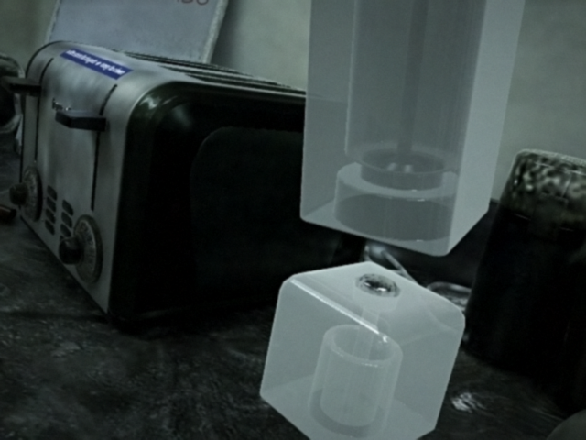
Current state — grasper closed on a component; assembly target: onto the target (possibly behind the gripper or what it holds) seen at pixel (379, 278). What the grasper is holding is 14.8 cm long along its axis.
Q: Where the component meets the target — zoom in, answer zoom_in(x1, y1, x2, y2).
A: zoom_in(210, 70, 490, 350)
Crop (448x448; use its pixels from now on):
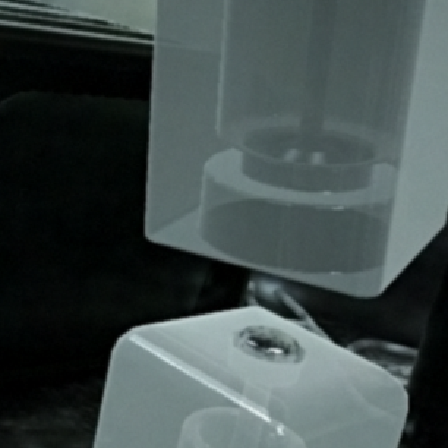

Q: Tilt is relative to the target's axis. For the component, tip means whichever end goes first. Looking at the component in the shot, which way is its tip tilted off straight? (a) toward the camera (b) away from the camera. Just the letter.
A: b

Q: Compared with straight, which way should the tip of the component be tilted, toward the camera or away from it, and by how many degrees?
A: Toward the camera, 7°

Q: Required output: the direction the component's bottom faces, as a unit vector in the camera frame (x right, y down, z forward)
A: [-0.04, 0.93, 0.37]

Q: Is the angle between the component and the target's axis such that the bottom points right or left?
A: Right

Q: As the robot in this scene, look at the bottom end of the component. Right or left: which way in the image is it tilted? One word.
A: right

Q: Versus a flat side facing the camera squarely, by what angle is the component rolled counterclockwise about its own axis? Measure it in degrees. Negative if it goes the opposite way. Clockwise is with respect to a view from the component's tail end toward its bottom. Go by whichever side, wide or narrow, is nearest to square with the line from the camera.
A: -20

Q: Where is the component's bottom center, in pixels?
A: (299, 232)

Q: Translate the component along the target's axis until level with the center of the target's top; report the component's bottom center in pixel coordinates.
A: (273, 334)

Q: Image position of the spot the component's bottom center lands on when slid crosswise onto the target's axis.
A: (296, 231)

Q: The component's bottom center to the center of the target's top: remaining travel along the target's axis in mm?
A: 22.4 mm

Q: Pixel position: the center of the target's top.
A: (271, 333)

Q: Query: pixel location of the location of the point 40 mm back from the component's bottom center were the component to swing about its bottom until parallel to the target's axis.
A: (348, 32)

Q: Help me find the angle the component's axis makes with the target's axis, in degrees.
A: 10°
